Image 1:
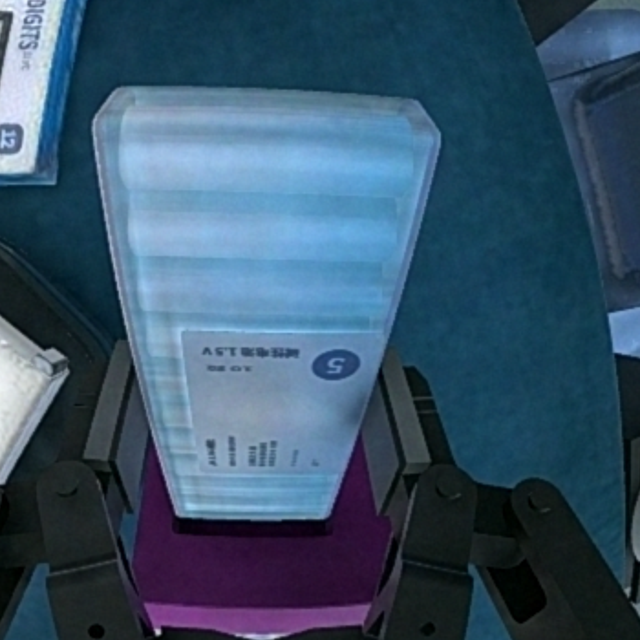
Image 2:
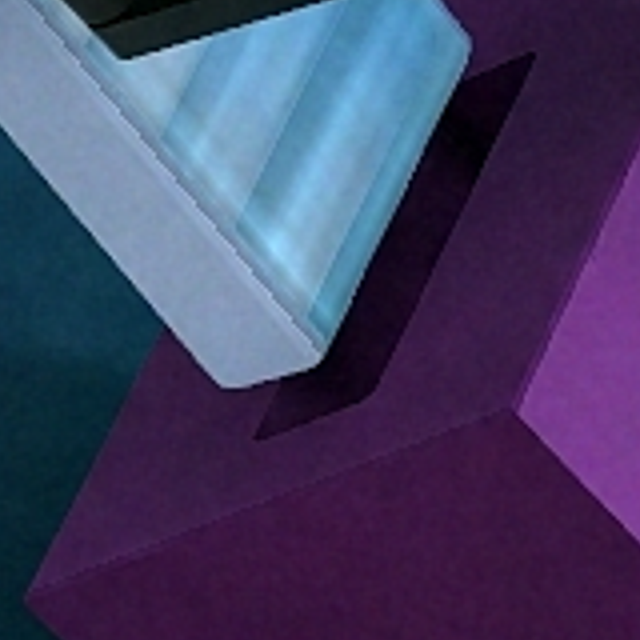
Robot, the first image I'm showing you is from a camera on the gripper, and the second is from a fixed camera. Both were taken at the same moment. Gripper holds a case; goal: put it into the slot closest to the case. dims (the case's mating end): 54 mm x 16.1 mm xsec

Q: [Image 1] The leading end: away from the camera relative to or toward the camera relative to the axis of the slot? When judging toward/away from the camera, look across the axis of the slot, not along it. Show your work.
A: Image 1: leading end at [252, 501], slot at [252, 513]
Image 2: leading end at [354, 220], slot at [396, 243]
Let g be the gap along the axis, d the offset away from image 1's camera, and s the offset to the right in image 1
s ≈ -0.1 mm
In image 1 it looks 4.4 mm out along the axis: 0.47 g + 0.88 d = 4.4
In image 2 it looks 5.3 mm out along the axis: 0.93 g + 0.28 d + 0.26 s = 5.3
Solving: g = 5.0 mm, d = 2.3 mm
Answer: away
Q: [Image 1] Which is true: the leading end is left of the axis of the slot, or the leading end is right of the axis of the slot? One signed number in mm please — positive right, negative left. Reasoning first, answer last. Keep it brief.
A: Leading end at [252, 501], slot at [252, 513]
Gap along the axis ≈ 5.1 mm
Pushed straight in, it lands at [252, 508]
Its miss has a component of 0.4 px left
Scale that way ≈ 2.74 px/mm
Offset = 0.4 / 2.74 = 0.1 mm
Answer: -0.1
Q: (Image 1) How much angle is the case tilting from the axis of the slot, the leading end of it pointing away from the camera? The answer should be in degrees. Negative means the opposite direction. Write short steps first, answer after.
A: Leading end at [252, 501]
50 mm back along its center line: [254, 434]
If it were straight, that would be at [254, 418]
The difference has a component of 15.4 px toward the camera
At about 2.72 px/mm, that's 15.4 / 2.72 = 5.7 mm
Its tail end leans asin(5.7 / 50) = 7° that way, so its leading end points away from the camera
Answer: 7
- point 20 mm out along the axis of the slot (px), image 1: [253, 486]
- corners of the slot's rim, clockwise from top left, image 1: [176, 487], [329, 490], [334, 535], [171, 533]
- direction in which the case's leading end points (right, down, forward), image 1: [-0.07, 0.80, 0.60]
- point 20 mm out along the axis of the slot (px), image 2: [284, 125]
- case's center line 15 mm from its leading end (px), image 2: [280, 127]
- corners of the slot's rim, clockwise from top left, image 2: [420, 99], [540, 47], [372, 397], [248, 446]
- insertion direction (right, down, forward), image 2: [0.64, 0.66, 0.39]
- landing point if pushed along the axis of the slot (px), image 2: [382, 250]
